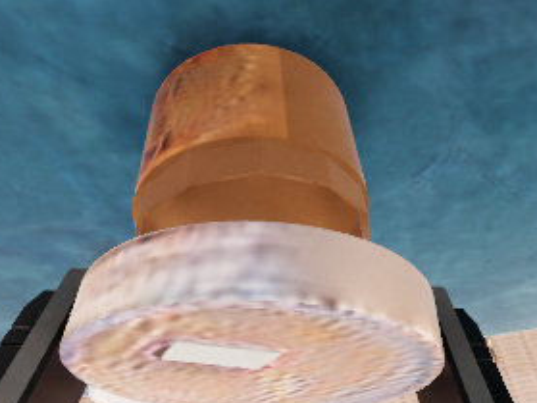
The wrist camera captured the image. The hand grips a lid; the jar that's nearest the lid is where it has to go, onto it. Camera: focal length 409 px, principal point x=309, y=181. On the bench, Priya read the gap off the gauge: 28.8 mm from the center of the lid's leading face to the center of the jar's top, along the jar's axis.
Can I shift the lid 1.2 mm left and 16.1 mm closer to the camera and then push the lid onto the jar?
No. That move goes the wrong way. Tilt the lid's tail end 6° right, pivoting on its leading end. Move the lid 1.2 mm left and 16.1 mm farther from the camera. Then push it straight on.
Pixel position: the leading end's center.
x=263, y=314
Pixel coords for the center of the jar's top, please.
x=256, y=250
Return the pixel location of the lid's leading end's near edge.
x=260, y=218
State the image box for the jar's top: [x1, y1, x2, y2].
[133, 170, 370, 301]
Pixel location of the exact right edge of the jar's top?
x=370, y=244
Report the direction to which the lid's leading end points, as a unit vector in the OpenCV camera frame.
[-0.01, -0.76, 0.65]
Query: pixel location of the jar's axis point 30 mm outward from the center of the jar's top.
x=259, y=342
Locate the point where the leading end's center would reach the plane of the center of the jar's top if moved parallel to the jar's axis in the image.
x=259, y=221
